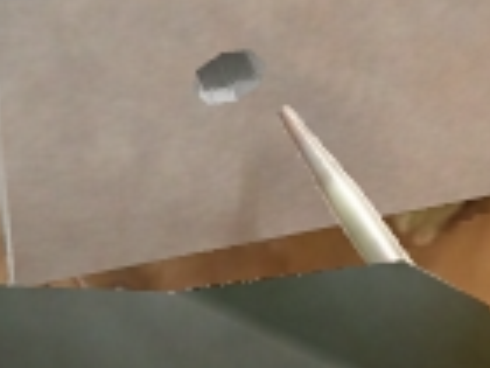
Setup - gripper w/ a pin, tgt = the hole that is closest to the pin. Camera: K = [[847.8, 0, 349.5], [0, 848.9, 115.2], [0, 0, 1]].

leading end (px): (280, 107)
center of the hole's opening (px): (229, 77)
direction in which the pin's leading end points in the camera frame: [-0.56, -0.77, 0.31]
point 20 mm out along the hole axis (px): (280, 199)
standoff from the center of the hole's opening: 4.3 mm
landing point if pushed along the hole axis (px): (269, 83)
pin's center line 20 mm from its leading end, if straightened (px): (337, 231)

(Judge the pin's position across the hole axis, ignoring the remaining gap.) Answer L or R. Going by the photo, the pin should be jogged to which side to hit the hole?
L

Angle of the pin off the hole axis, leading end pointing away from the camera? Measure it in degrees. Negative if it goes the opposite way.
-17

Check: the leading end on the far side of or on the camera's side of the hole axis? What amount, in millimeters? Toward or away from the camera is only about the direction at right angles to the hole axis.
far side, 4.2 mm

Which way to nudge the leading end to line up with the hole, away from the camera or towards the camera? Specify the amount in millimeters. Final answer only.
towards, 4.2 mm

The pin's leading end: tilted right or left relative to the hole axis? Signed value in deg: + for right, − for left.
-10
